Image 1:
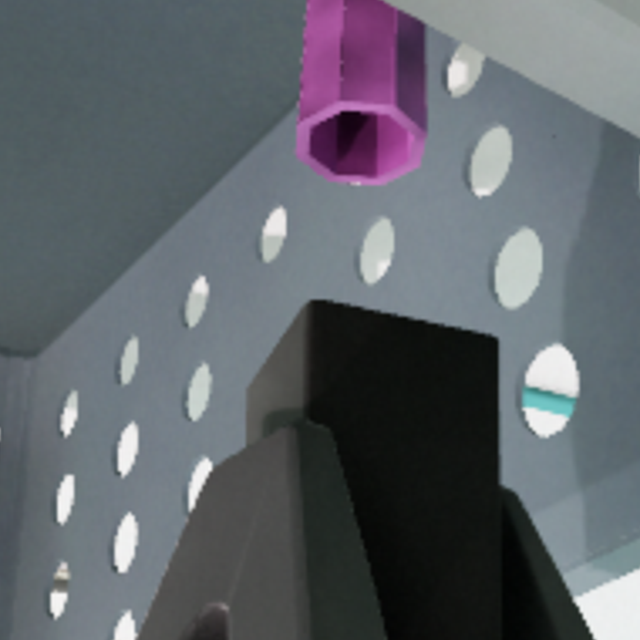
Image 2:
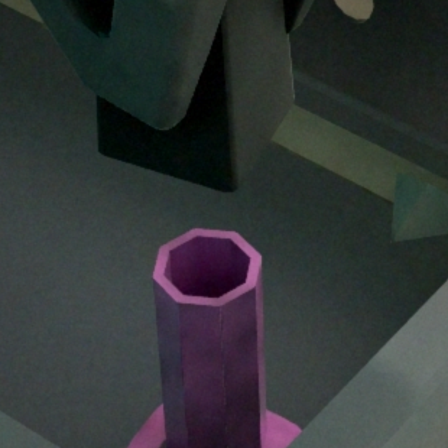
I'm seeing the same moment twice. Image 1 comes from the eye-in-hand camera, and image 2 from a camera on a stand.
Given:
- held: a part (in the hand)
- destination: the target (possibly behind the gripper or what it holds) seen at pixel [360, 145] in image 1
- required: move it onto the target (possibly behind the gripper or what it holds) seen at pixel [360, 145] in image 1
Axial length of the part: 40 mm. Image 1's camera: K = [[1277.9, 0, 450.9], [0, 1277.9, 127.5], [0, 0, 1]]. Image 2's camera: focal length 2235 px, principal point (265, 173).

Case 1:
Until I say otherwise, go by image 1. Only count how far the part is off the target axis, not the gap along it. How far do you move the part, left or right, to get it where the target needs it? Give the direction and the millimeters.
1.7 mm left
